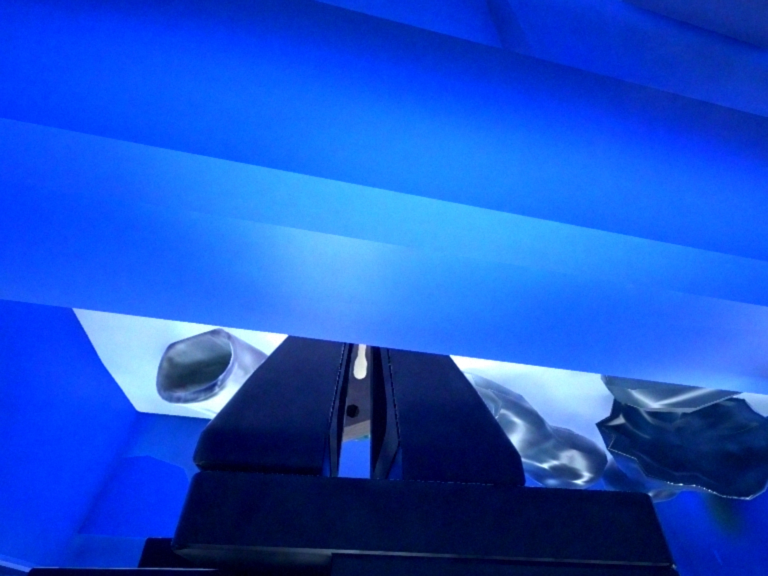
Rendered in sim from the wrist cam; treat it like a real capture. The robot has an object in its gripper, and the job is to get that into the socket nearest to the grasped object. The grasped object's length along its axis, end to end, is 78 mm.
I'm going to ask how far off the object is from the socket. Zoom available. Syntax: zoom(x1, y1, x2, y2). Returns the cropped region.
zoom(290, 310, 410, 430)
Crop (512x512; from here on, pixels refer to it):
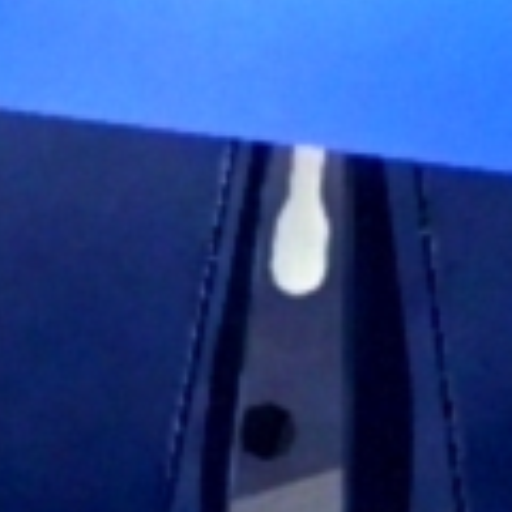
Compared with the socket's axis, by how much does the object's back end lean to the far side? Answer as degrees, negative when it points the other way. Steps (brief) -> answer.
If it were straight, the object would be seen about 28° from end-on
It's seen about 29° from end-on
Its back end leans 29 - 28 = 1° to the far side, so its leading end points to the near side
=> +1
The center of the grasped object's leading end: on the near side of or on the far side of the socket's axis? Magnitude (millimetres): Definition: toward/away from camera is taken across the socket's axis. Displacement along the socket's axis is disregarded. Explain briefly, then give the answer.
Leading end at [296, 286], socket at [267, 430]
Gap along the axis ≈ 15.4 mm
Pushed straight in, it lands at [273, 356]
Its miss has a component of 71.9 px to the far side
Scale that way ≈ 9.7 px/mm
Offset = 71.9 / 9.7 = 7.4 mm
=> 7.4 mm to the far side
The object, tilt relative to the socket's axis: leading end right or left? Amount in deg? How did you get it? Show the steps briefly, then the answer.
Leading end at [296, 286]
20 mm back along its center line: [307, 167]
If it were straight, that would be at [333, 177]
The difference has a component of 27.9 px left
At about 11.94 px/mm, that's 27.9 / 11.94 = 2.3 mm
Its back end leans asin(2.3 / 20) = 7° that way, so its leading end points right
=> 7° right
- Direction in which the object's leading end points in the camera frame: [-0.09, 0.66, 0.75]
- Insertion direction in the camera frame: [-0.20, 0.62, 0.76]
